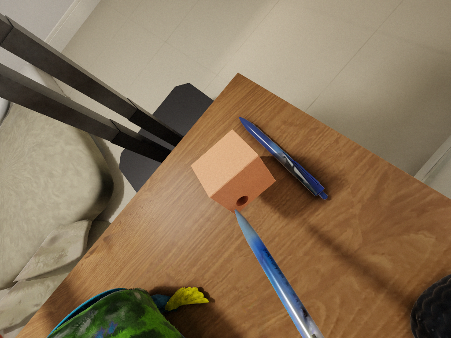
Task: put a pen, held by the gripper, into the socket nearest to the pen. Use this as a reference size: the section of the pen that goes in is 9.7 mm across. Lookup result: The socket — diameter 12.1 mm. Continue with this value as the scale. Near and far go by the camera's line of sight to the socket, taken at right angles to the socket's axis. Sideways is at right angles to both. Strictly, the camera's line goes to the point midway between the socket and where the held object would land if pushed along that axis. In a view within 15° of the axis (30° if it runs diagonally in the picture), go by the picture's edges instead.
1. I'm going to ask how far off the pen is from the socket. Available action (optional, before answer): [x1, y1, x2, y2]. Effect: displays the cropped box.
[180, 170, 280, 270]
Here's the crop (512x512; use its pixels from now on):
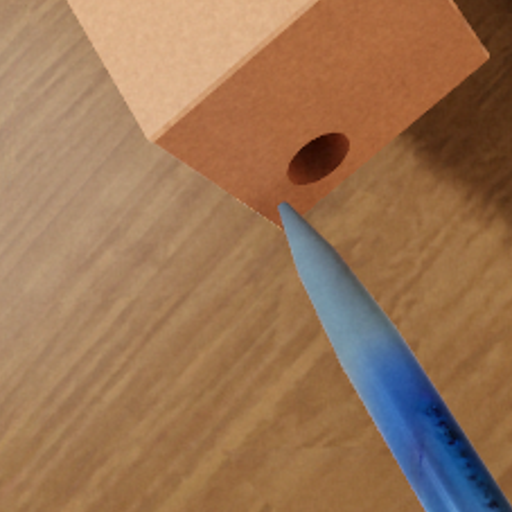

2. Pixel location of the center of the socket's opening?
(318, 159)

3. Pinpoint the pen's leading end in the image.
(283, 206)

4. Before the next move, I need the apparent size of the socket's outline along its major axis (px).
73 px

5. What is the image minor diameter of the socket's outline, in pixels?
38 px

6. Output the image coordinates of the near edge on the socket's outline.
(308, 142)

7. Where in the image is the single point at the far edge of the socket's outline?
(328, 174)

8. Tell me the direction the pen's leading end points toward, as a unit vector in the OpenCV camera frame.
[-0.39, -0.55, 0.74]

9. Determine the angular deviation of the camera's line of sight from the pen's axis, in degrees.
53.2°

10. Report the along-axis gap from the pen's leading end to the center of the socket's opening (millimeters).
2.7 mm

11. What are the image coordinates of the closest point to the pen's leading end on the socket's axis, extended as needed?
(326, 170)

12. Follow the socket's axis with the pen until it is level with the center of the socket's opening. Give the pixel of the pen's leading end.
(275, 194)

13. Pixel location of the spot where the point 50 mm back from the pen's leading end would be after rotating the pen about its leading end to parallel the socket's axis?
(463, 477)

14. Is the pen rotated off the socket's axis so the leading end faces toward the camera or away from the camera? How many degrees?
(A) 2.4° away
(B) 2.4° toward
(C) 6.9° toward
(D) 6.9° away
D

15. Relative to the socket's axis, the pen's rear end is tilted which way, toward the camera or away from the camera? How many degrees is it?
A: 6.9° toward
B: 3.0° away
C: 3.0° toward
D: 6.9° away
A

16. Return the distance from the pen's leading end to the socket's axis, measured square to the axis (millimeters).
9.4 mm
